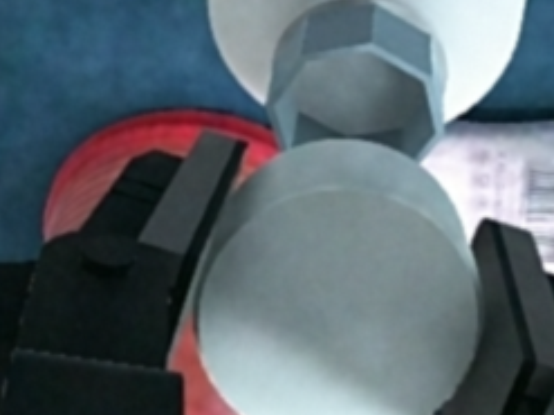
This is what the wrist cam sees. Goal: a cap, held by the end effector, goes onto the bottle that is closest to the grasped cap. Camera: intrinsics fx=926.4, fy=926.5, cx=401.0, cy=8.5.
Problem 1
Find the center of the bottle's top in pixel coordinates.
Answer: (355, 120)

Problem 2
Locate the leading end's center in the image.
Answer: (340, 262)

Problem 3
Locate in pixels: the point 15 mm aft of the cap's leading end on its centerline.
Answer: (339, 314)

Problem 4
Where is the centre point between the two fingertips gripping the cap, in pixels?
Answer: (345, 257)

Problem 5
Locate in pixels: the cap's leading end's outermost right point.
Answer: (467, 270)

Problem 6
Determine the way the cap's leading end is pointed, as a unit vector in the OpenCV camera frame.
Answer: [-0.05, -0.16, 0.98]

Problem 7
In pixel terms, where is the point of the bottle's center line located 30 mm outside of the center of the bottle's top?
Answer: (344, 245)

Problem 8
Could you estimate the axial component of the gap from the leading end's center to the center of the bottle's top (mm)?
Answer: 30 mm

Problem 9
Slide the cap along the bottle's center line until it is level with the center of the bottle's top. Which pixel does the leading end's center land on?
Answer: (352, 134)

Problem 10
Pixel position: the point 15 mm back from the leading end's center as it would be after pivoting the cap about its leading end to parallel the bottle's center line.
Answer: (332, 347)

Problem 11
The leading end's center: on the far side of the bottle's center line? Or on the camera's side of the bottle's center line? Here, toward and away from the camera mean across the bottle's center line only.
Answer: Far side

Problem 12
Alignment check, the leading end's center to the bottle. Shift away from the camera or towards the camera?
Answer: Towards

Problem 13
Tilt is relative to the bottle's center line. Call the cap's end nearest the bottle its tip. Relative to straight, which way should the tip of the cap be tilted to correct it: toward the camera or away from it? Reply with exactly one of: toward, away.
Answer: toward

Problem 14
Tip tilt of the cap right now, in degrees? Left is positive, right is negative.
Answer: +2°

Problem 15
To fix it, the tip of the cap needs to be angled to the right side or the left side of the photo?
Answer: It needs to be angled to the right side.
